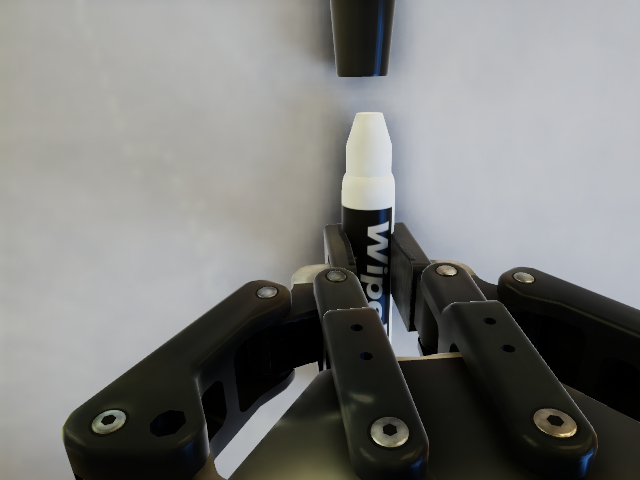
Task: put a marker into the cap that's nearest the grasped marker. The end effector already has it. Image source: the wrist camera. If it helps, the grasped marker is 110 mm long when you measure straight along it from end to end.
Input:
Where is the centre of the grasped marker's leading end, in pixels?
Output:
(369, 113)
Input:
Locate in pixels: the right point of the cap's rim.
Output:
(386, 74)
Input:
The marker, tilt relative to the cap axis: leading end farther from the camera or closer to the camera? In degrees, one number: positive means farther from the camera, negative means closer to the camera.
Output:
+2
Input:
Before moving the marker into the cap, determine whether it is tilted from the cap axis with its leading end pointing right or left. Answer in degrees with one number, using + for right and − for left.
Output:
0
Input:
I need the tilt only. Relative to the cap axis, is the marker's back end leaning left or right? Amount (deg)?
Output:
0°
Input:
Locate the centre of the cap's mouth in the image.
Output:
(362, 74)
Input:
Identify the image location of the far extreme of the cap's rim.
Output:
(362, 74)
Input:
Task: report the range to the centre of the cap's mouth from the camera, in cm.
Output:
15.2 cm
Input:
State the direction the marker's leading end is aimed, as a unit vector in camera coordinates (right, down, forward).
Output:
[-0.02, -0.95, -0.32]
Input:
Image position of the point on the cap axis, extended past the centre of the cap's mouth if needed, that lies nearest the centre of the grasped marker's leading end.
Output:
(361, 113)
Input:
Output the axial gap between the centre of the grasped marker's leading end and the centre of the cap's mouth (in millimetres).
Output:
11.2 mm
